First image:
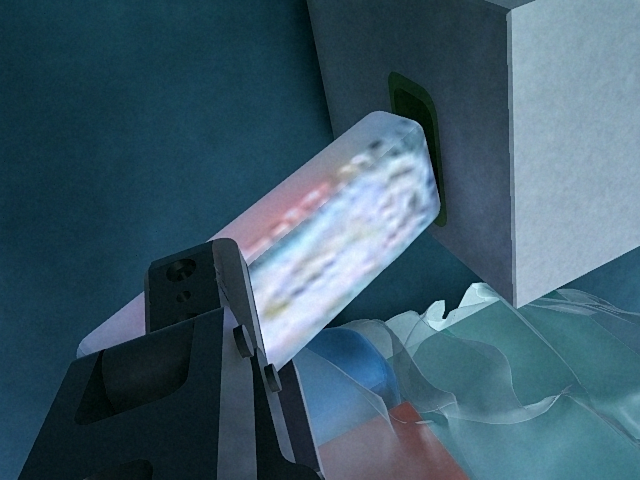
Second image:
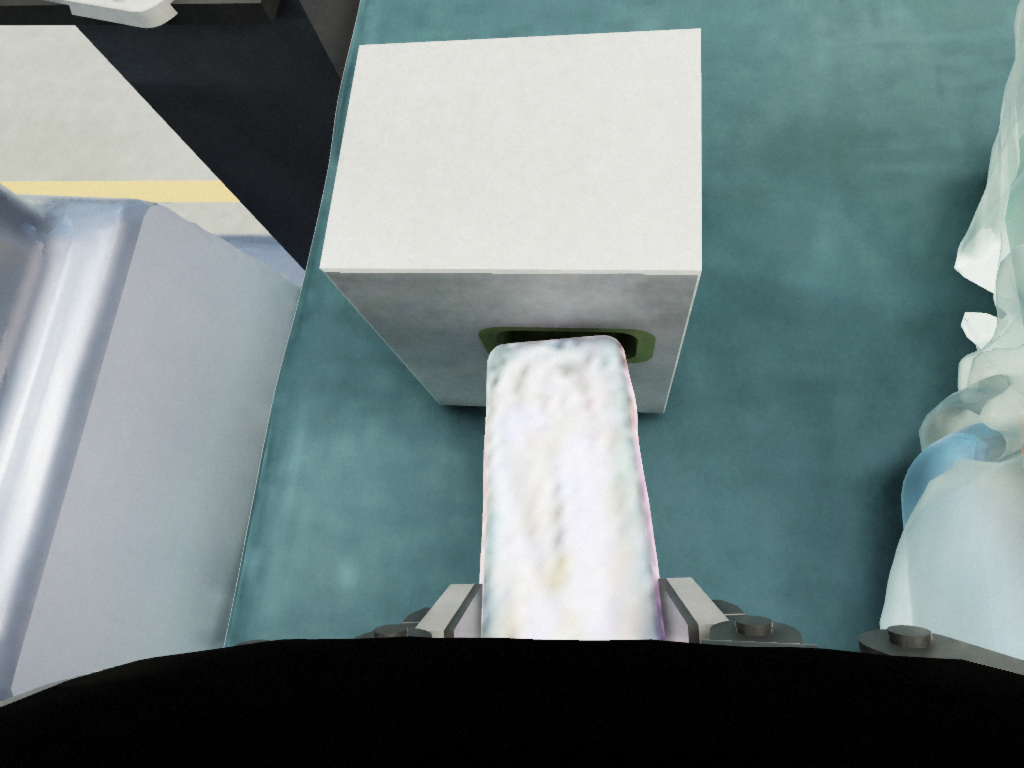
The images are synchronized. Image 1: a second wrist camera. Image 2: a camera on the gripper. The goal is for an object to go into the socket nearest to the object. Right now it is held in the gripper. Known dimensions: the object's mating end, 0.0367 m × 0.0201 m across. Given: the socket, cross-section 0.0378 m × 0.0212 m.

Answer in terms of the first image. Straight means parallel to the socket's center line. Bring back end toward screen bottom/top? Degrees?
Toward screen top, 15°
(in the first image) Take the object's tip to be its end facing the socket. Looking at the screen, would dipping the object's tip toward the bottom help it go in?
Yes
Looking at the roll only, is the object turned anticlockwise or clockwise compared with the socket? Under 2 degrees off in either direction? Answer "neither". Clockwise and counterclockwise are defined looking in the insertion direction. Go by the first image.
neither
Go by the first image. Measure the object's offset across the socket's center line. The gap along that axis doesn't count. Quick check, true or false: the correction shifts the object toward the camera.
False
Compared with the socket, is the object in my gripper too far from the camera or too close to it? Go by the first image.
It's too close to the camera.
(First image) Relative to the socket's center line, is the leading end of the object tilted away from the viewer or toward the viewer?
Away
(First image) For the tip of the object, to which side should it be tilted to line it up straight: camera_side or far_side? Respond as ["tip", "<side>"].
["tip", "camera_side"]
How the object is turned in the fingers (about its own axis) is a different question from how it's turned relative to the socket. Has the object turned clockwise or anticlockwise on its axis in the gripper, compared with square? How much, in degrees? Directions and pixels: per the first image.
Anticlockwise, 1 degree
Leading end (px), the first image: (413, 158)
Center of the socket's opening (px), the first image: (417, 152)
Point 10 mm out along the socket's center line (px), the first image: (388, 164)
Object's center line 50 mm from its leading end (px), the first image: (289, 268)
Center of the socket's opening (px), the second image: (567, 346)
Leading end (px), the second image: (556, 354)
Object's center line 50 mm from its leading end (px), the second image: (567, 533)
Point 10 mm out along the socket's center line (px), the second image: (565, 380)
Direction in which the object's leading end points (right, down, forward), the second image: [-0.01, -0.82, 0.57]
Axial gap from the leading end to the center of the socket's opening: 0.45 cm
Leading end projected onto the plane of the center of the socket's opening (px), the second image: (557, 338)
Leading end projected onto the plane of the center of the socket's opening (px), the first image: (427, 153)
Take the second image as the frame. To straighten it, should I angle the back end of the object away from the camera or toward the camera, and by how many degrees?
Away from the camera, 17 degrees
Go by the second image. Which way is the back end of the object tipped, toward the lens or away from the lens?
Toward the lens
